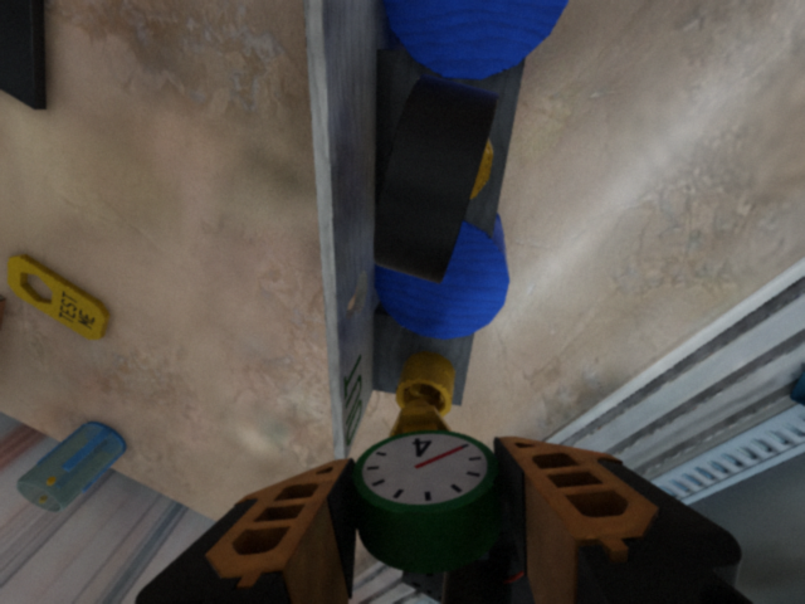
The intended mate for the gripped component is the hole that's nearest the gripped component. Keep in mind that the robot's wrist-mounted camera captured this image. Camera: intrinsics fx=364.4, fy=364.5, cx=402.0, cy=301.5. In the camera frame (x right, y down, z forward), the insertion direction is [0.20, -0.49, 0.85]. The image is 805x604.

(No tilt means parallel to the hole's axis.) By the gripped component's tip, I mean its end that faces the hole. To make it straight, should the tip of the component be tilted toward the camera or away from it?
The tip should be tilted 25° toward the camera.
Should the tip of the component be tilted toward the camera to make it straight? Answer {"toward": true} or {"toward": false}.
{"toward": true}
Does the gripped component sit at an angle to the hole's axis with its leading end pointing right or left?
left
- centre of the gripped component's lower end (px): [417, 412]
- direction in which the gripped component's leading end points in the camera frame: [0.00, -0.11, 0.99]
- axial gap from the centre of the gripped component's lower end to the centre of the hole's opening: 7.9 mm
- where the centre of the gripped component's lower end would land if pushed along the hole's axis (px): [420, 400]
